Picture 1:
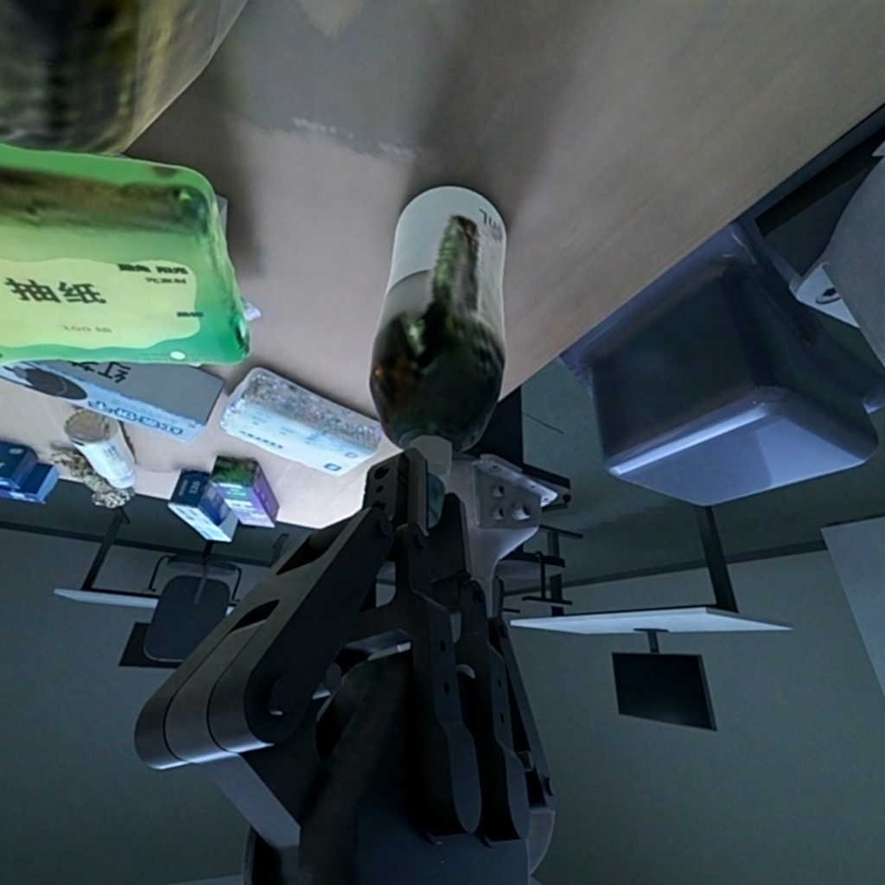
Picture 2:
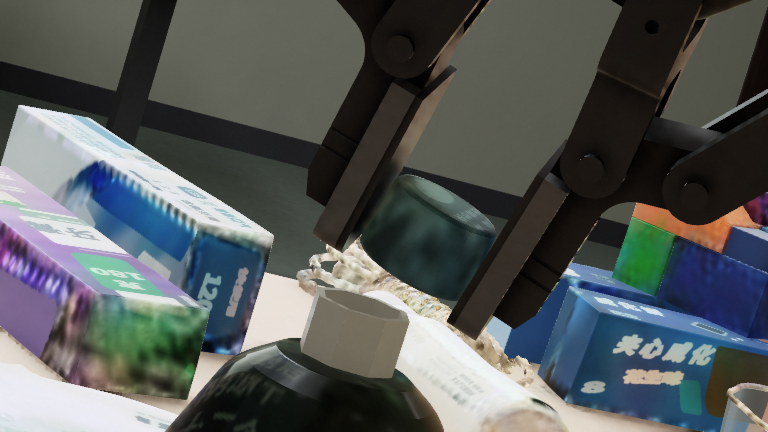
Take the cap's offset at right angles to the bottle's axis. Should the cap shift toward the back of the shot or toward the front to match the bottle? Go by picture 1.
Toward the back
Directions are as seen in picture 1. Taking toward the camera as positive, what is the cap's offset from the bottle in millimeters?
5 mm
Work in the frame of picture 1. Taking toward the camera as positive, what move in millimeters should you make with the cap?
-5 mm
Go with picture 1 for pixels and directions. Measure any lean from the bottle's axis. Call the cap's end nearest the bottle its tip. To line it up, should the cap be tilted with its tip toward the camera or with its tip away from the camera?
Tilt it 11° with its tip toward the camera.
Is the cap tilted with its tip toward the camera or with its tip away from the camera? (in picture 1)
It's tilted 11° with its tip away from the camera.
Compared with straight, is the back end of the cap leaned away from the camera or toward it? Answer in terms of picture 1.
Toward the camera
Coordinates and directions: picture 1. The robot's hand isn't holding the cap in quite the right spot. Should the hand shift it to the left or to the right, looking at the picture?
It should shift it to the right.
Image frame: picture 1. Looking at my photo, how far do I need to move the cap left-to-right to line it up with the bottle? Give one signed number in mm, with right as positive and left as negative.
+5 mm
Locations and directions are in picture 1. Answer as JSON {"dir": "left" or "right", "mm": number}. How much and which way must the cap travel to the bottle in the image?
{"dir": "right", "mm": 5}
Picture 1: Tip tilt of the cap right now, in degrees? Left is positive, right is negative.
-6°
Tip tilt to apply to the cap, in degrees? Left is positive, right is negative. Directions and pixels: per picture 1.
+6°
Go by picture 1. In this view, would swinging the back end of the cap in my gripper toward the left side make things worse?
Yes
